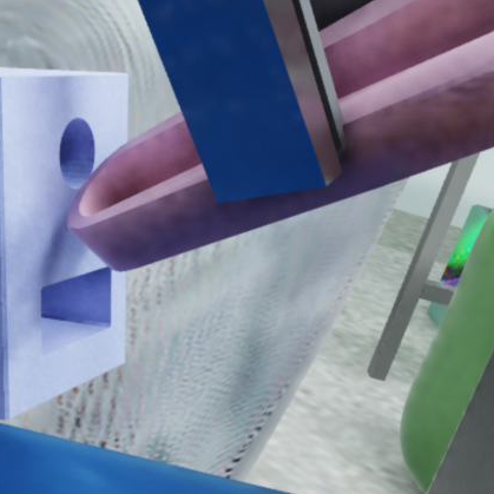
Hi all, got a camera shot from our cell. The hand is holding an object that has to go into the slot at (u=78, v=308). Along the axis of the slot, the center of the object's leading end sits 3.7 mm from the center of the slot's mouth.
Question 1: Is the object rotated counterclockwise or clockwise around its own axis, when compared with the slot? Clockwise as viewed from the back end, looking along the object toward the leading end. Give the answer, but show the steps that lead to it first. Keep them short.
Across its leading end, its midline runs from (71, 200) to (114, 242)
Matched to the slot, that would run from (83, 191) to (103, 251)
So it's rolled about 38° counterclockwise
So: Counterclockwise
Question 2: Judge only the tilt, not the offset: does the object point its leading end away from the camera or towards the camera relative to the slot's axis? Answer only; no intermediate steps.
Away
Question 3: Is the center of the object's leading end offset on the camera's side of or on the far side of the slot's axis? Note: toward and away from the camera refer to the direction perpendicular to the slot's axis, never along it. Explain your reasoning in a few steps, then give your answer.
Leading end at (93, 221), slot at (78, 308)
Gap along the axis ≈ 3.7 mm
Pushed straight in, it lands at (72, 219)
Its miss has a component of 14.8 px towards the camera
Scale that way ≈ 3.16 px/mm
Offset = 14.8 / 3.16 = 4.7 mm
So: Camera's side
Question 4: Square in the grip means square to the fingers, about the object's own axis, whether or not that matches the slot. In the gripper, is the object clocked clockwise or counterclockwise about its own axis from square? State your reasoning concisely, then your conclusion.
Across its leading end, its midline runs from (71, 200) to (114, 242)
Square in the fingers, that would run from (77, 194) to (109, 249)
So it's rolled about 22° counterclockwise
So: Counterclockwise
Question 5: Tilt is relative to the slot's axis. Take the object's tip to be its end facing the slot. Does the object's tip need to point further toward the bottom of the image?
No
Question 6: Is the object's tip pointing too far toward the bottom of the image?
Yes
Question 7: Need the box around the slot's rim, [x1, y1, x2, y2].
[40, 265, 111, 356]
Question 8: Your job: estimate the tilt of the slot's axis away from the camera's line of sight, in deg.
60°
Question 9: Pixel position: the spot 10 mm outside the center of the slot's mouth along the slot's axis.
(132, 316)
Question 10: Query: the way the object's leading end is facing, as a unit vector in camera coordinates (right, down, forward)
[-0.70, 0.16, 0.70]
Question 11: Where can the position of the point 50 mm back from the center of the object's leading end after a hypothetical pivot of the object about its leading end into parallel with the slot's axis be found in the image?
(406, 255)
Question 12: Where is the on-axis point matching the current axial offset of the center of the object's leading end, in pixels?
(97, 311)
